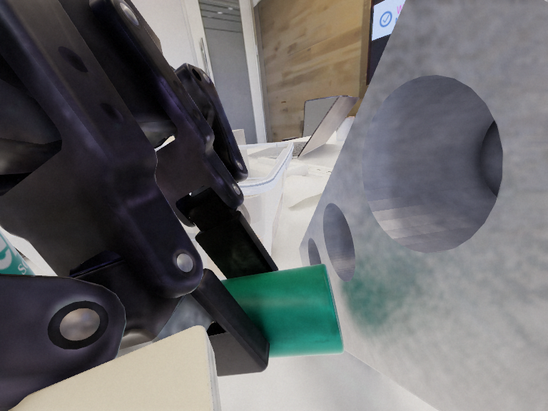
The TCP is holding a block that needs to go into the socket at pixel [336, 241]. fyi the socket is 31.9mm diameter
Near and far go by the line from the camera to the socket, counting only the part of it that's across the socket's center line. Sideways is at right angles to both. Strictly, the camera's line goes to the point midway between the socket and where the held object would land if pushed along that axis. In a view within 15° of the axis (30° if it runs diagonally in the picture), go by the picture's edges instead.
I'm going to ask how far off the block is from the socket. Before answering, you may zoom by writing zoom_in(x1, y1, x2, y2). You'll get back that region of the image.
zoom_in(140, 71, 480, 411)
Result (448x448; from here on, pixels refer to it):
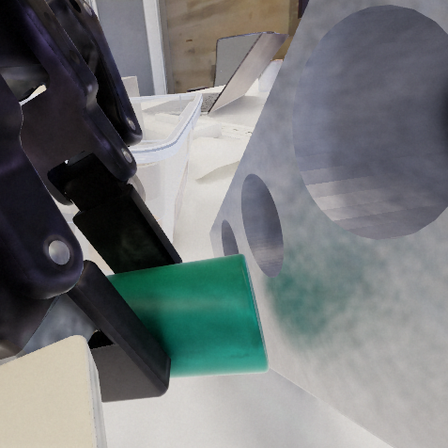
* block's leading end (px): (256, 306)
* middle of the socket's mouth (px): (258, 224)
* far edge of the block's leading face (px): (256, 300)
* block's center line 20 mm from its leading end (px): (188, 314)
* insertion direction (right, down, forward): [0.99, -0.14, 0.07]
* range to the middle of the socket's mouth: 8.7 cm
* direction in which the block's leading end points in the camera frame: [0.95, -0.22, -0.21]
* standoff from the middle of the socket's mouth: 0.0065 m
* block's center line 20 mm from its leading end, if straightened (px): (186, 319)
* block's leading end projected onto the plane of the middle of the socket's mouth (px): (278, 303)
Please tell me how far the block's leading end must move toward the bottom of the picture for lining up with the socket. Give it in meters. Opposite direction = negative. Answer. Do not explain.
-0.0225
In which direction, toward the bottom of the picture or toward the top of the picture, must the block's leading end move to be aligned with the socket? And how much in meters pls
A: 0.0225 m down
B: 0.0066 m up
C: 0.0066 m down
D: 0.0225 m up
D
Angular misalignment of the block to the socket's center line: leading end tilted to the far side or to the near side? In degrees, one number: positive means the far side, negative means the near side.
-17
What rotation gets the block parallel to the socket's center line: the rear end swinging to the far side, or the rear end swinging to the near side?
near side
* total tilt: 17°
